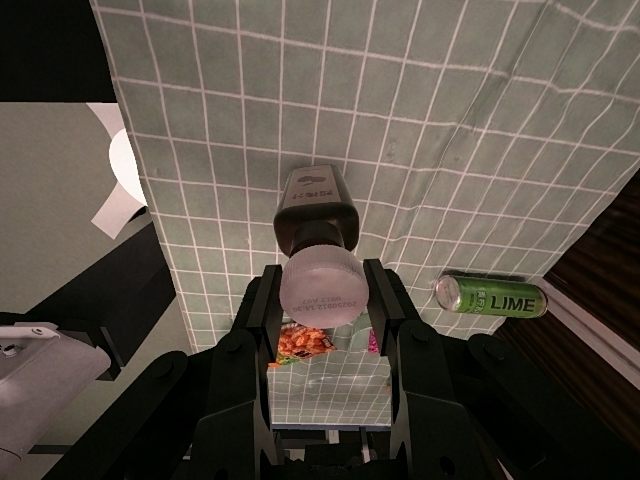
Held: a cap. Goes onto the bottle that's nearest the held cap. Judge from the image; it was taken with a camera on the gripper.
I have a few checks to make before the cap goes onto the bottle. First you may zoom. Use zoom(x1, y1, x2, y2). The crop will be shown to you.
zoom(250, 180, 400, 330)
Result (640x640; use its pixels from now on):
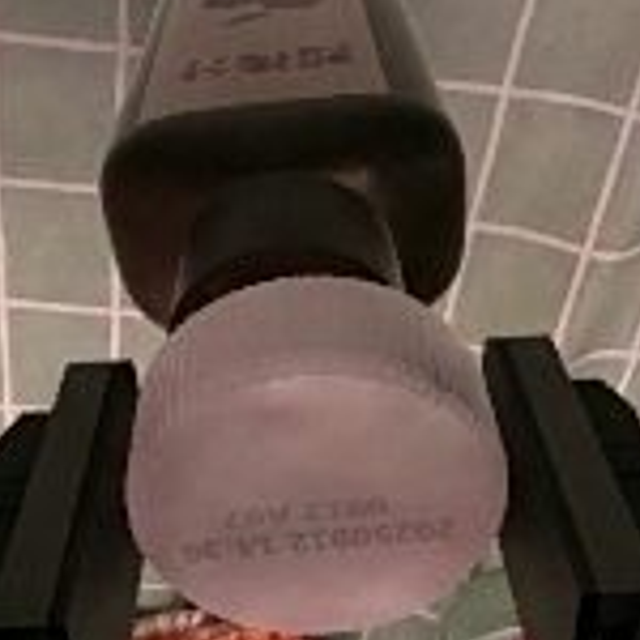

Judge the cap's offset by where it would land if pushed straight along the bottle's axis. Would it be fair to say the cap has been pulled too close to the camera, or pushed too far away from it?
pulled

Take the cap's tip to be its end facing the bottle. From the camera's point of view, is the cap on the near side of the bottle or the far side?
The near side.

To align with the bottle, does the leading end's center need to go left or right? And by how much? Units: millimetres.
Left, 2.4 mm

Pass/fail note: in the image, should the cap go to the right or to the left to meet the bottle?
To the left

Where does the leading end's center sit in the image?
[312, 418]

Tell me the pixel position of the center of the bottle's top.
[291, 351]

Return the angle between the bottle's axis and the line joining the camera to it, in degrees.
38 degrees

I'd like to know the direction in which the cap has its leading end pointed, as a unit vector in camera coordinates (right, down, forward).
[-0.02, -0.53, 0.85]

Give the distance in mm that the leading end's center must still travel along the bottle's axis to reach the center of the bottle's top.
18.7 mm

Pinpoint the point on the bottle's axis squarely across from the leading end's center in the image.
[293, 445]

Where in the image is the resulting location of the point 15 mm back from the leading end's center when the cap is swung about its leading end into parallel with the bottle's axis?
[318, 514]

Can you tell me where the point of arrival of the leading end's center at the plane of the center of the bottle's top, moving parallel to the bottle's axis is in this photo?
[307, 325]
